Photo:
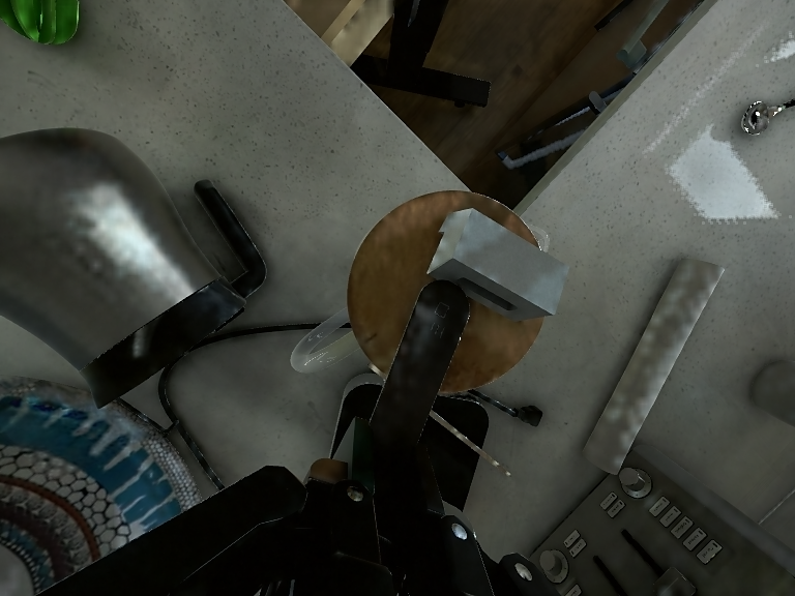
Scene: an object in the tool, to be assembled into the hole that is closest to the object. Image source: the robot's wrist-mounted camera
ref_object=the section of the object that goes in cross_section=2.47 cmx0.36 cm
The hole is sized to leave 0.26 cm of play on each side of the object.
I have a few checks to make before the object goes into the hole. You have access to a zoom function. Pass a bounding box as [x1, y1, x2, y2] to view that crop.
[310, 220, 590, 500]
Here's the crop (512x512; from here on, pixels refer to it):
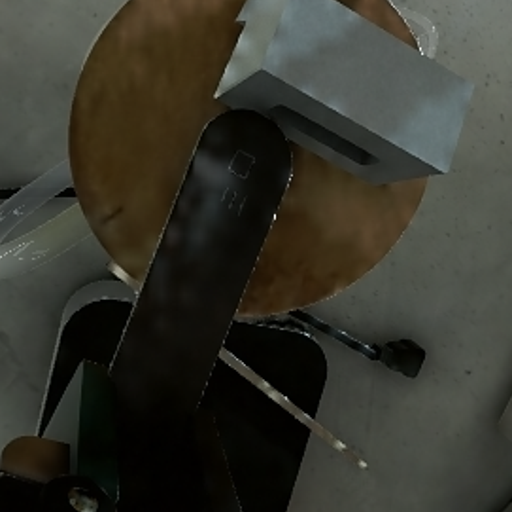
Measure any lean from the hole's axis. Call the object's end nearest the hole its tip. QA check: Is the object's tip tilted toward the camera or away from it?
The tip is tilted 3° away from the camera.
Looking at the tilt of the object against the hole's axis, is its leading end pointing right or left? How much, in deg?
0 deg
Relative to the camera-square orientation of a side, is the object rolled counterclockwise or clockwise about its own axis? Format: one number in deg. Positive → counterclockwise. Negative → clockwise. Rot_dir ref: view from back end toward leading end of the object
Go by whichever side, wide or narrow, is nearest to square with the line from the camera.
-19
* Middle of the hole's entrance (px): (324, 136)
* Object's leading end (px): (261, 116)
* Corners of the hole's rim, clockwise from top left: (264, 111), (281, 103), (384, 161), (363, 166)
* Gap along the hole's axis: 1.0 mm
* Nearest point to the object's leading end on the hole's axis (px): (322, 139)
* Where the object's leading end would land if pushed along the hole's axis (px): (263, 112)
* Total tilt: 3 deg
